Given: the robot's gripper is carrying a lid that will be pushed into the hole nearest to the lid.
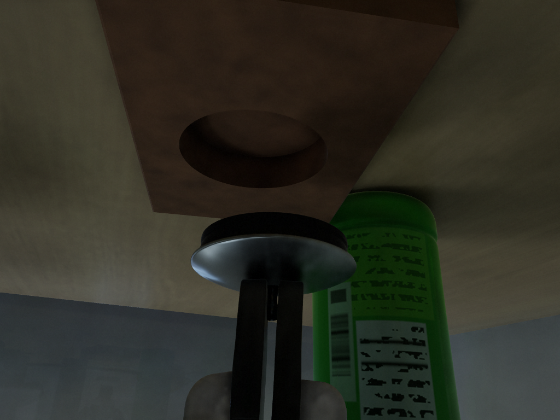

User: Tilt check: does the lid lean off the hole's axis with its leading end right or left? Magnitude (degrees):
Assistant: 0°

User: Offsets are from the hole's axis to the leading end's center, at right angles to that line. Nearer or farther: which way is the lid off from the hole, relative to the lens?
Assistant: Nearer

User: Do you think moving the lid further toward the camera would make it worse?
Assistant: Yes

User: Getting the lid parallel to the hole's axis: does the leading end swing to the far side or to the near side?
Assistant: near side

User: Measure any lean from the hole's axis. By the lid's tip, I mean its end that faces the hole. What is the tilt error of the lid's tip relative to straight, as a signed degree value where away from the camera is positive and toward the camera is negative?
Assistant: +3°

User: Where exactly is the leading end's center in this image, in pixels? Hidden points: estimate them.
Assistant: (274, 243)

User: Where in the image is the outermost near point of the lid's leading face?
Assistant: (278, 211)

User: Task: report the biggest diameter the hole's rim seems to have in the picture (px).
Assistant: 149 px

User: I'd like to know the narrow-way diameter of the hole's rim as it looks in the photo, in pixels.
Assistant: 77 px

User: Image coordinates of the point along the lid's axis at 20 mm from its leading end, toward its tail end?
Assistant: (271, 305)

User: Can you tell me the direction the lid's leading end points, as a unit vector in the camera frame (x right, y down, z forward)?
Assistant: [0.03, -0.89, 0.45]

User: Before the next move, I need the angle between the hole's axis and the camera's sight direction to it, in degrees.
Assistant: 59°

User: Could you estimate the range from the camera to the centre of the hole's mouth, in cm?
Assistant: 16.1 cm

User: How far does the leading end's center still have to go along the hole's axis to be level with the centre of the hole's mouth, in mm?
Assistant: 34.1 mm

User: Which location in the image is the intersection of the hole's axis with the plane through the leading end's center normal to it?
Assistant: (247, 245)

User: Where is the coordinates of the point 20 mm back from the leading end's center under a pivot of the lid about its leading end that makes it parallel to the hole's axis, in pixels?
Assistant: (271, 306)

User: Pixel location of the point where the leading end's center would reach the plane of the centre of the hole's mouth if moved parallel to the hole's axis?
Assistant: (278, 151)
